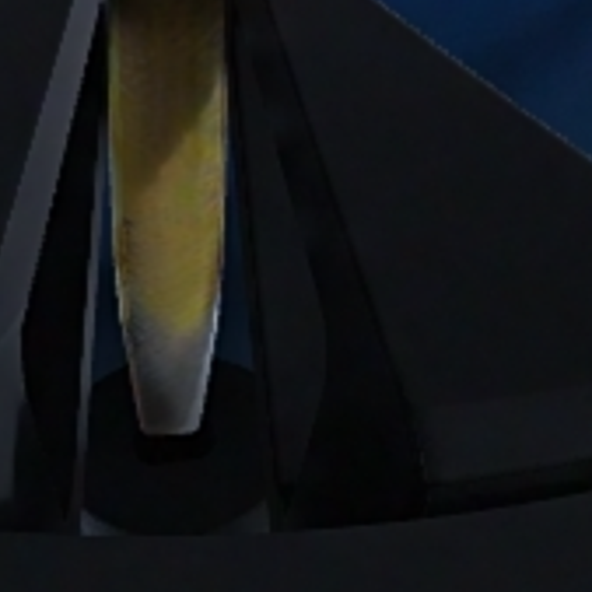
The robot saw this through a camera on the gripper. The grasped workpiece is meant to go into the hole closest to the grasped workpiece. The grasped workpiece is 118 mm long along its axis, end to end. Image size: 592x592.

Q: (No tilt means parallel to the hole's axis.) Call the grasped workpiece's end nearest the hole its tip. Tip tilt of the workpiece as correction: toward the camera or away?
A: As correction, the tip should be tilted 5° away from the camera.
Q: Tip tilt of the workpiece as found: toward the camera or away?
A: As found, the tip is tilted 5° toward the camera.
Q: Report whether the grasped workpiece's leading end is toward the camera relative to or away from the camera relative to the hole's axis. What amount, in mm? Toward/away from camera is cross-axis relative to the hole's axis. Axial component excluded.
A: Toward, 1 mm
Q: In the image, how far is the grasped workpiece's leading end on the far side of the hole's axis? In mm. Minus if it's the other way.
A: -1
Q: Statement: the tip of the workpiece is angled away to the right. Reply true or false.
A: false
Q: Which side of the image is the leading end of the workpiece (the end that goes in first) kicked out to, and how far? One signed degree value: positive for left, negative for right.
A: 8°
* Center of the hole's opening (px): (173, 440)
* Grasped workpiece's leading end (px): (170, 424)
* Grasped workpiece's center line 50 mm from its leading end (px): (167, 162)
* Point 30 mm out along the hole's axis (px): (141, 326)
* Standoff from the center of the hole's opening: 6 mm
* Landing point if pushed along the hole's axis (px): (175, 443)
